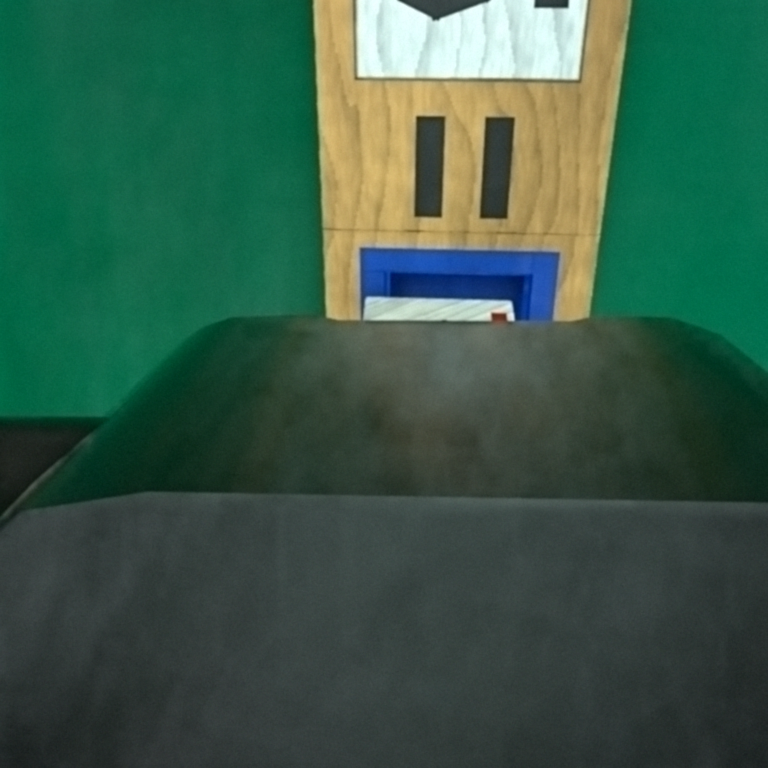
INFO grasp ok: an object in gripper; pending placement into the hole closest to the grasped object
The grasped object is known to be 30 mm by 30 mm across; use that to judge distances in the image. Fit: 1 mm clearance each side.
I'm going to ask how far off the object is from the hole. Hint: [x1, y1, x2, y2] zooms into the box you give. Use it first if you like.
[320, 200, 620, 500]
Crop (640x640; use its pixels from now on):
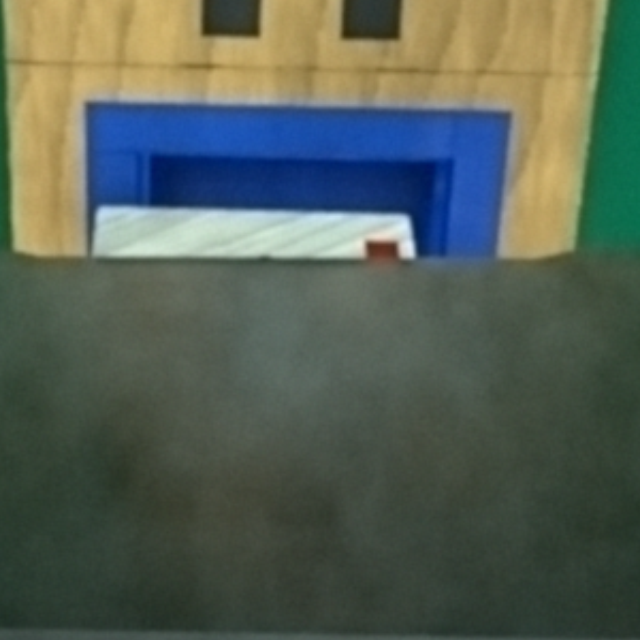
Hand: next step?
Tilt the object's tail end 5° nearer to the camera, pivoting on its leading end. Move the object 4.3 mm to the right and 3.5 mm further from the camera. Then guide it straight in.
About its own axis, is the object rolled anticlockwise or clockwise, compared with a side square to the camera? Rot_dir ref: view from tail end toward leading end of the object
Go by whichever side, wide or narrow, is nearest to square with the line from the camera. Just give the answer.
clockwise
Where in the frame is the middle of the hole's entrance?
[288, 293]
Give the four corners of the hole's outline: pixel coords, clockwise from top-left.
[140, 154], [450, 161], [426, 422], [141, 414]
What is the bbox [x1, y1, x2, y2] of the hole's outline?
[140, 154, 450, 422]
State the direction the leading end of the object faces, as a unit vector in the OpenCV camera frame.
[0.05, -0.60, 0.80]
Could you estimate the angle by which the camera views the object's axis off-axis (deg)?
35°
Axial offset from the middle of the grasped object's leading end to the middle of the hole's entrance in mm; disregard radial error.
15.5 mm
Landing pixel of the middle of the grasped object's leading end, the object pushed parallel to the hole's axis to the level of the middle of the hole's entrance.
[248, 265]
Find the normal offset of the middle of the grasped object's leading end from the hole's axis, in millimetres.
5.6 mm
